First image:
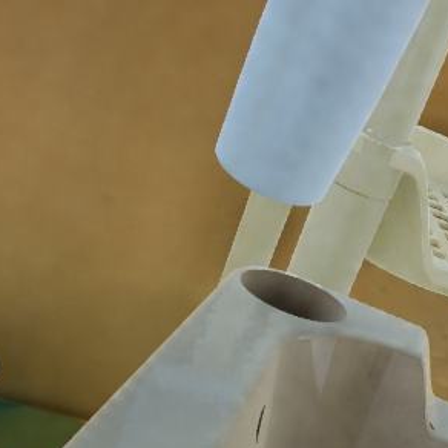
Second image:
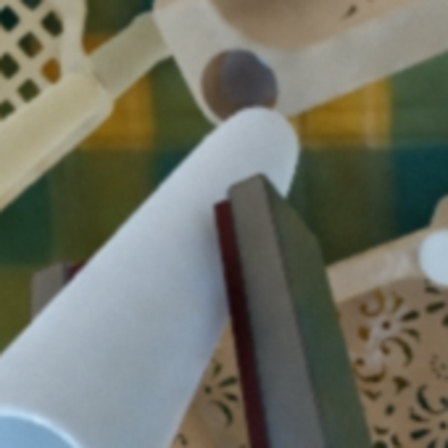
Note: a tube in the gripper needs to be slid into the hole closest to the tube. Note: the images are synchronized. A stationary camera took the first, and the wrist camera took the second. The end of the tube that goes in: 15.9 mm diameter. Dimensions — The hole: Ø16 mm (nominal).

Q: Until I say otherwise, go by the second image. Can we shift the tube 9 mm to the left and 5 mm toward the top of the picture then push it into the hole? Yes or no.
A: No. Tilt the tube's back end 6 degrees to the left and 9 degrees toward the bottom of the picture, pivoting on its leading end. Then make that move, and push it straight in.
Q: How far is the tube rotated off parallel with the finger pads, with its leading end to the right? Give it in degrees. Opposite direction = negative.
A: 0
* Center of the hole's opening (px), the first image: (294, 295)
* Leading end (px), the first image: (269, 174)
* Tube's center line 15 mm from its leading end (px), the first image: (314, 76)
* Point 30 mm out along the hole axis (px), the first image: (370, 106)
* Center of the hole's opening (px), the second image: (239, 87)
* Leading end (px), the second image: (258, 147)
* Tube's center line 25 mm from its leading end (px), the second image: (234, 184)
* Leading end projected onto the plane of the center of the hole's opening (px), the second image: (281, 115)
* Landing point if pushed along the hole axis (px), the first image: (229, 283)
